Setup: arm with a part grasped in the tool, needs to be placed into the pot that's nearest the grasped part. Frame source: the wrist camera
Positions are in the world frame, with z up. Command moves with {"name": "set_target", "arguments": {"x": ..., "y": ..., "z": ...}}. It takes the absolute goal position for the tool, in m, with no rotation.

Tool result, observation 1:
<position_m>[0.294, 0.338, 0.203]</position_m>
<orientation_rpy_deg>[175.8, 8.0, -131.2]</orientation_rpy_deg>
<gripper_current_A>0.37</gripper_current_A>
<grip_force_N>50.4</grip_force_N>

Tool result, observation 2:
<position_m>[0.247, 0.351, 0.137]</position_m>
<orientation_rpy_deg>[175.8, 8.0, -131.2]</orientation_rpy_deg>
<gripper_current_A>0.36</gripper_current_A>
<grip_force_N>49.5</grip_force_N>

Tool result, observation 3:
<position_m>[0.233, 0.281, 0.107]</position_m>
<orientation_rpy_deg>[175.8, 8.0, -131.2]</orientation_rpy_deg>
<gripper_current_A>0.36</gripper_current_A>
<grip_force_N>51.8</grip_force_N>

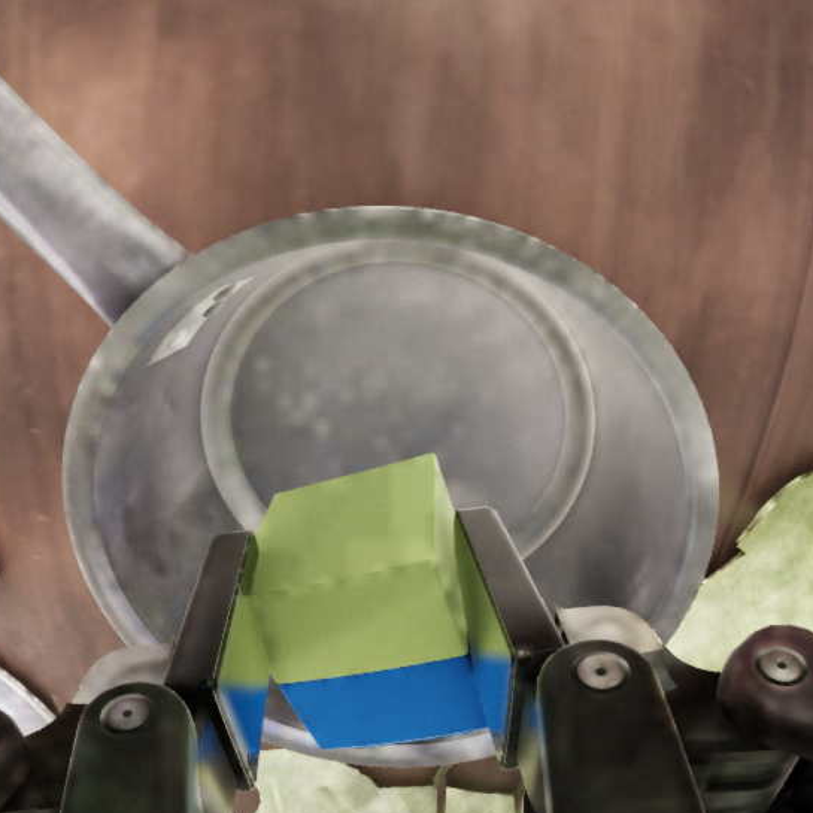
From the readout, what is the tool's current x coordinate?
0.233 m
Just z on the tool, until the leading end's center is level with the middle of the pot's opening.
{"name": "set_target", "arguments": {"x": 0.233, "y": 0.281, "z": 0.100}}
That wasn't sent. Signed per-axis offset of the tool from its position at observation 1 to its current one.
[-0.061, -0.057, -0.096]
